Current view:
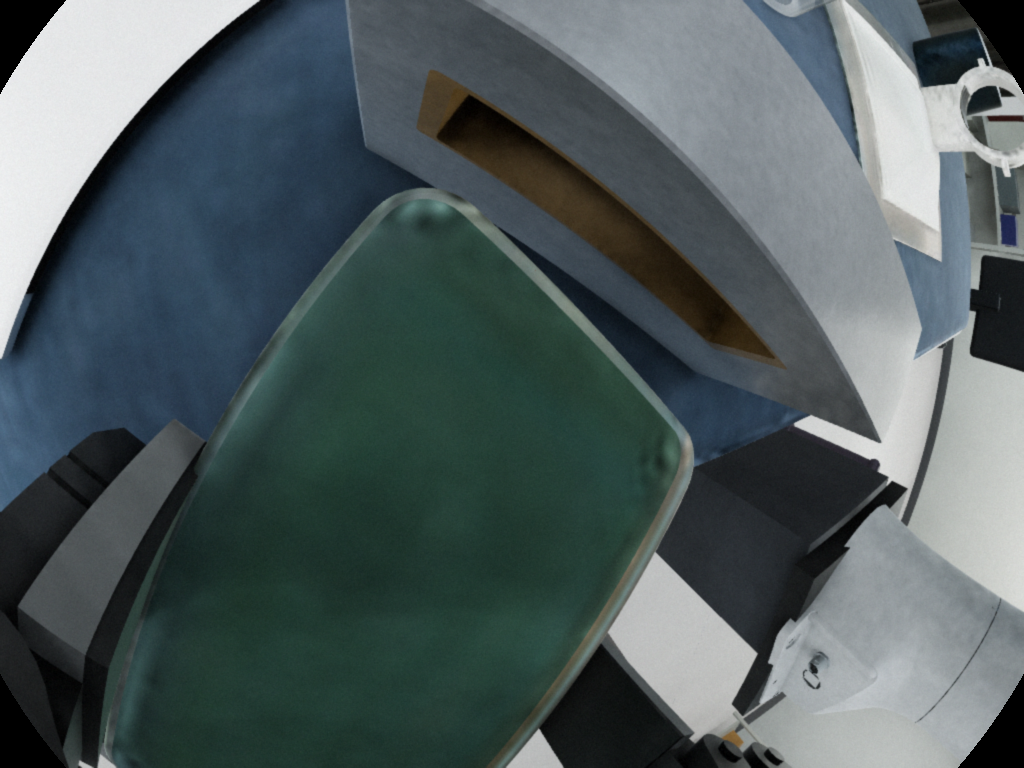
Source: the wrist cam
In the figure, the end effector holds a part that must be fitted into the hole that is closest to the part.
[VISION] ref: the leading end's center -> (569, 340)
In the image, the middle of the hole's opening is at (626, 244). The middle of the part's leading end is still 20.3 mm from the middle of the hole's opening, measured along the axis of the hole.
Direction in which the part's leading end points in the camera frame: [0.51, -0.82, 0.24]
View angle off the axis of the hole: 69.1°
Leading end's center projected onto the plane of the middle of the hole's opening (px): (624, 243)
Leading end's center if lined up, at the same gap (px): (571, 341)
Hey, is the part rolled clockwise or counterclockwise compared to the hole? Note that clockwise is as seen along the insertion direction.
Clockwise
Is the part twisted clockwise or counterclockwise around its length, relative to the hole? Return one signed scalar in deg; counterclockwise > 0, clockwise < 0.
-6.2
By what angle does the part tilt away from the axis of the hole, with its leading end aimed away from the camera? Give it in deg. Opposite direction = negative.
18.4
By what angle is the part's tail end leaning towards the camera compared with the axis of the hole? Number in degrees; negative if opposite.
18.4
